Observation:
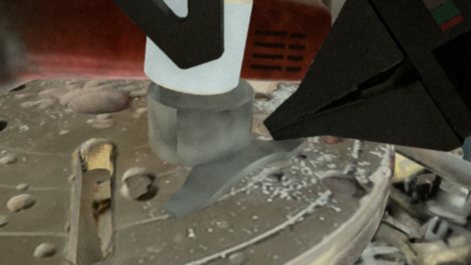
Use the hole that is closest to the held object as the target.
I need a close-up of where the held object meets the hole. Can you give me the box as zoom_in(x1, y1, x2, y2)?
zoom_in(50, 0, 280, 230)
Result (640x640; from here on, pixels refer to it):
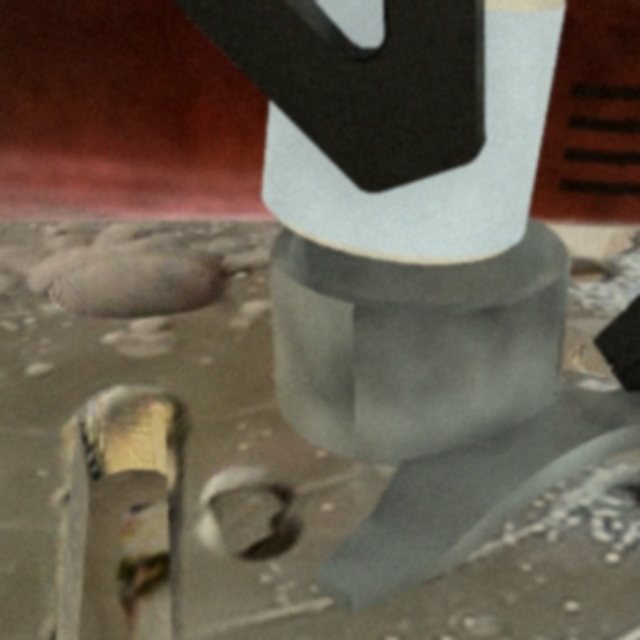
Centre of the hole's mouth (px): x=421, y=247
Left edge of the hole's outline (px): x=288, y=244
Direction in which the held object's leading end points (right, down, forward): [-0.17, 0.90, 0.41]
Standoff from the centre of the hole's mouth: 3.6 mm
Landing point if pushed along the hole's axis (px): x=393, y=245

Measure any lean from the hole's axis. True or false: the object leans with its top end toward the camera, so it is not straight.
False

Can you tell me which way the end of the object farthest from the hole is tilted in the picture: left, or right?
Right

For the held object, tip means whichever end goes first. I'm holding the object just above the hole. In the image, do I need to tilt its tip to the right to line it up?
Yes
